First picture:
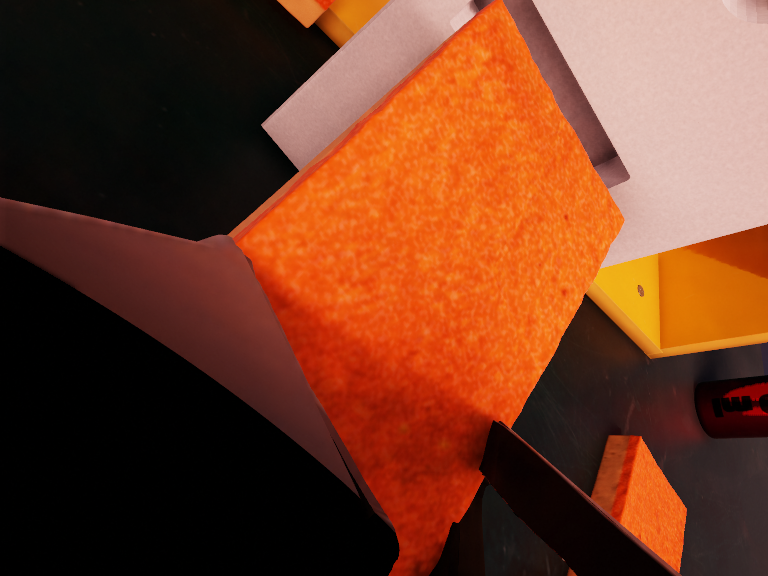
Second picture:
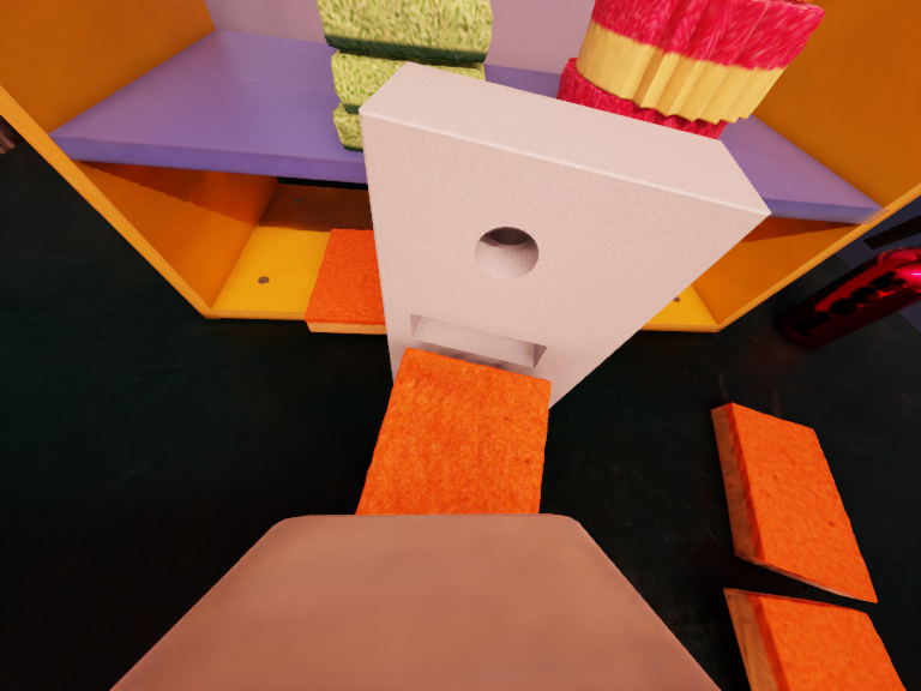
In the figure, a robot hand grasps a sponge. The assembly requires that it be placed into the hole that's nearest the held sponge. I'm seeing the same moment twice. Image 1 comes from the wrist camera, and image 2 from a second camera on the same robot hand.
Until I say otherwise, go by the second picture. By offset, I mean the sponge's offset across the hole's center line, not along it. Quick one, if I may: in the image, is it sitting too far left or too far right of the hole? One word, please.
right

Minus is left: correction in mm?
-3 mm

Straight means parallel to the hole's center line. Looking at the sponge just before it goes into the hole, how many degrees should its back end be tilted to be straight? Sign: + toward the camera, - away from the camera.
+12°

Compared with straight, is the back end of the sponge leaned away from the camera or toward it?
Away from the camera

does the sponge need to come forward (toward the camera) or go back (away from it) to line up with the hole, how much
back, 2 mm

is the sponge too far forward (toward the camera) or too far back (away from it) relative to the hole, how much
too far forward, 2 mm

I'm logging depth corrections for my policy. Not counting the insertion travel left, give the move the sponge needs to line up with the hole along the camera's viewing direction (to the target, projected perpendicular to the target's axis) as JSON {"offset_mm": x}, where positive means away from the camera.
{"offset_mm": 2}
